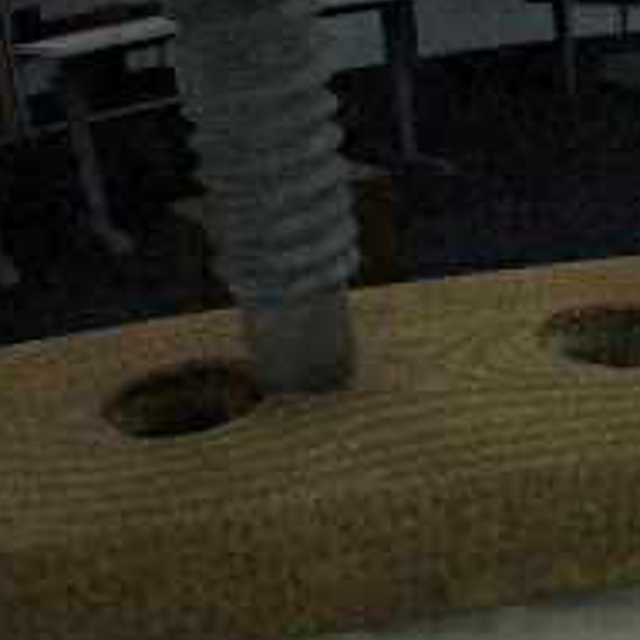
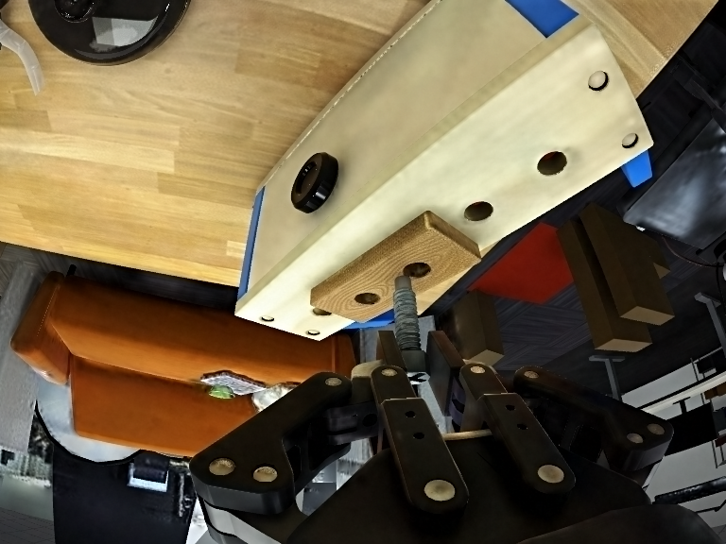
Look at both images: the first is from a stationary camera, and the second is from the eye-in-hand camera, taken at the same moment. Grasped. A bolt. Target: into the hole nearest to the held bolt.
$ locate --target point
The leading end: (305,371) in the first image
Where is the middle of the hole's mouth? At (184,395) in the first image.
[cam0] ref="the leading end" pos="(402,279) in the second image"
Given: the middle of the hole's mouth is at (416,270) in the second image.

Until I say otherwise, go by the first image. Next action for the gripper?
Swing the bolt's back end 2 degrees farther from the camera, pivoting on its leading end. Shift the bolt 9.8 mm left. Then push it straight in.
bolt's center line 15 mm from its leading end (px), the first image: (274,190)
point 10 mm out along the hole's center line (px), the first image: (161,277)
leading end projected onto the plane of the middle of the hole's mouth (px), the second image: (402,278)
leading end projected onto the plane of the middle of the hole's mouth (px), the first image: (306,375)
